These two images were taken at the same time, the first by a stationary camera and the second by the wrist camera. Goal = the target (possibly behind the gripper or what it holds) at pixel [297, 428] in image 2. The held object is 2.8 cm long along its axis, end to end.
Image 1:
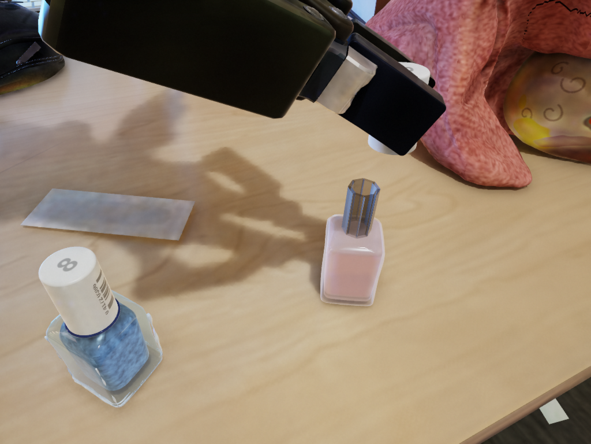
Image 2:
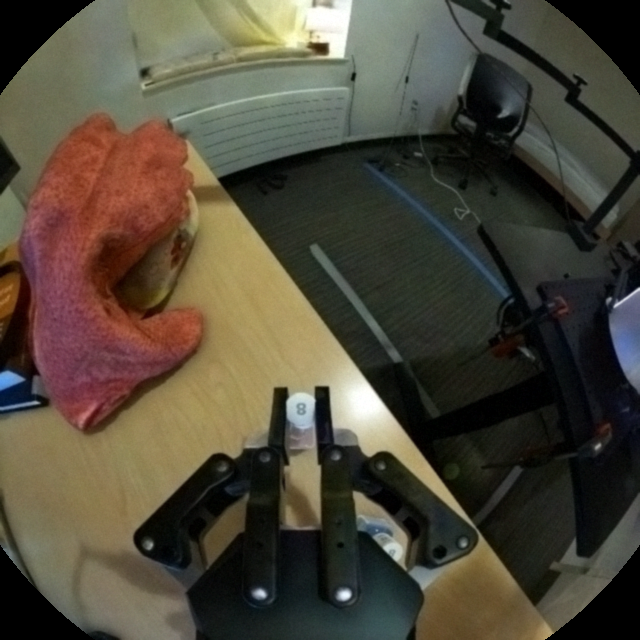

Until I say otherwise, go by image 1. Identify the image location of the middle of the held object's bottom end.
(391, 143)

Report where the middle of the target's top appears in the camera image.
(364, 187)

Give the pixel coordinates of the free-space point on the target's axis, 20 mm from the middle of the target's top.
(371, 146)

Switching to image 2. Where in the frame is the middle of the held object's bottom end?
(303, 414)

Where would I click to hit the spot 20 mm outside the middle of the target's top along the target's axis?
(297, 426)

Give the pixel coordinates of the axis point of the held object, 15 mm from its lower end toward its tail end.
(302, 411)

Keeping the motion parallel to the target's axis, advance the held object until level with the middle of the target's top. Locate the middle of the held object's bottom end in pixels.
(302, 418)

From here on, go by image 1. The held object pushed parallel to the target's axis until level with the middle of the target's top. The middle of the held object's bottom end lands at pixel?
(380, 194)

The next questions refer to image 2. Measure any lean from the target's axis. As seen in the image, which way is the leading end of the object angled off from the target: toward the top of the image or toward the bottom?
top

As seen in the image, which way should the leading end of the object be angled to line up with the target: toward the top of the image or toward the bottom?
bottom

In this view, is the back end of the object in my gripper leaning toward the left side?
Yes

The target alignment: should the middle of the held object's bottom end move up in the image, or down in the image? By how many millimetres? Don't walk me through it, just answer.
7.0 mm down

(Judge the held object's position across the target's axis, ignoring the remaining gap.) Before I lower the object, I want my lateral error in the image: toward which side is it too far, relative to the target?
The right.
